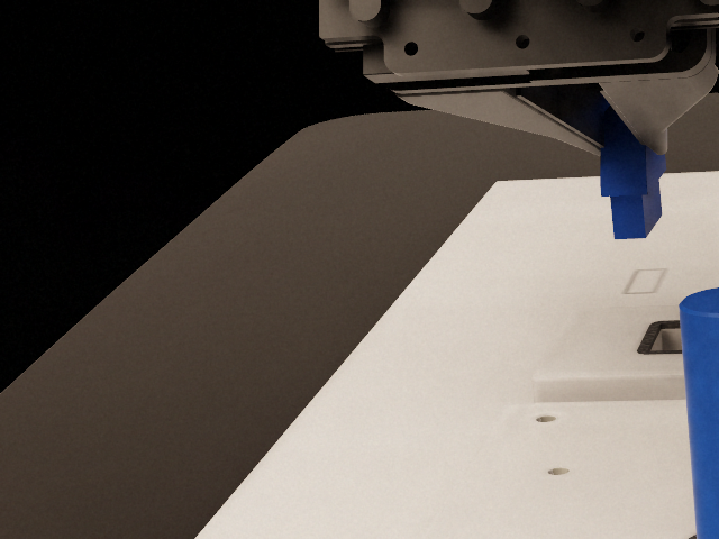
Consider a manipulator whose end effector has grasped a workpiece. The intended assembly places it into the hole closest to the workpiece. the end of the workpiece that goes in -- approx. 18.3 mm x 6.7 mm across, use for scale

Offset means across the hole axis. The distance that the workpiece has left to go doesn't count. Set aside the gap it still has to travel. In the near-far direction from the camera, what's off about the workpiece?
It's too far from the camera.
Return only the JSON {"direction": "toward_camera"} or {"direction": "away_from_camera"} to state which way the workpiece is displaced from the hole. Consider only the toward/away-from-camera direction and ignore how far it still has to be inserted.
{"direction": "away_from_camera"}
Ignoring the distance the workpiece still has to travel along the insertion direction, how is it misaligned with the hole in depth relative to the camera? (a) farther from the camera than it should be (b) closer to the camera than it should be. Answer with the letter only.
a
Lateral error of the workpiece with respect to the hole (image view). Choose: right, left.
Left
